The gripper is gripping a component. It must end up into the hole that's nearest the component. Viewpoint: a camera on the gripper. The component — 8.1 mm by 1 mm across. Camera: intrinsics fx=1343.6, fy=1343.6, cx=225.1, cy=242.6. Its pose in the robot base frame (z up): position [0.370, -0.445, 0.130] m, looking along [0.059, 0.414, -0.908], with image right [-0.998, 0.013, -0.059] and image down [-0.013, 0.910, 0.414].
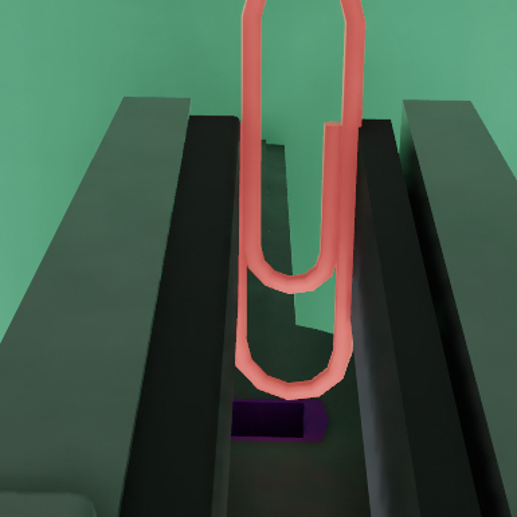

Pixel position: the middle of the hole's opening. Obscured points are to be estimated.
[224, 418]

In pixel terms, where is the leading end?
[288, 400]

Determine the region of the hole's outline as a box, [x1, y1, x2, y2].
[136, 399, 309, 437]

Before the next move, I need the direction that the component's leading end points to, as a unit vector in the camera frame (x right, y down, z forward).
[0.00, 0.95, 0.32]

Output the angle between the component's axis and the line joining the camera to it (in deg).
64 degrees

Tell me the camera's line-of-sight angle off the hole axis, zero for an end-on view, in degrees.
58 degrees

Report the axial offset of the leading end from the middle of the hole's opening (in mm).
3 mm

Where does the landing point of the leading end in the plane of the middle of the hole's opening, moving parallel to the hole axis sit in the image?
[288, 445]

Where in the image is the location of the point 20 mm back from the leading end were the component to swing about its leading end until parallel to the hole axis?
[290, 98]

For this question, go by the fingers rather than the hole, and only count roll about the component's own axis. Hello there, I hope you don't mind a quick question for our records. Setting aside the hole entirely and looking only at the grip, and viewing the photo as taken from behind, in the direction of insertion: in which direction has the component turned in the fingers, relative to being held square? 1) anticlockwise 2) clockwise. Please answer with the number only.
2

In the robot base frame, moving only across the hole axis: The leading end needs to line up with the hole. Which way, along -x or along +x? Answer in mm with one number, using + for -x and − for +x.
-4

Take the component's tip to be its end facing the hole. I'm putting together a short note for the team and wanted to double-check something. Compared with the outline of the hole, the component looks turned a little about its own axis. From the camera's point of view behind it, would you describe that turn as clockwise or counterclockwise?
Clockwise

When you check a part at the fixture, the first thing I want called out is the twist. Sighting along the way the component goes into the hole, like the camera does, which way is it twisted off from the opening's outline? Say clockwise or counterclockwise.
clockwise

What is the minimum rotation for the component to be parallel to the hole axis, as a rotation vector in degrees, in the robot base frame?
[-6, 0, 0]

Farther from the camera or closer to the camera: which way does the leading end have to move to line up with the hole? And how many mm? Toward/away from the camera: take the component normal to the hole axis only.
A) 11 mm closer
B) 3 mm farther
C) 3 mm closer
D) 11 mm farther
B

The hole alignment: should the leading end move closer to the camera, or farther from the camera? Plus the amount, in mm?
Farther, 3 mm

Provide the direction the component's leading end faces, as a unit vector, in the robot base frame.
[0.01, 1.00, 0.10]

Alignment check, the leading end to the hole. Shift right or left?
Left

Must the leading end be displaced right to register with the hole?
No

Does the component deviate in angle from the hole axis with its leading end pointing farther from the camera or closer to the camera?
Closer

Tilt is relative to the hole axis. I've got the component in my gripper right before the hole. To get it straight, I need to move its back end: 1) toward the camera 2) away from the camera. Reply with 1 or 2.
1

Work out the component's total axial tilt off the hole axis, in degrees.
6 degrees
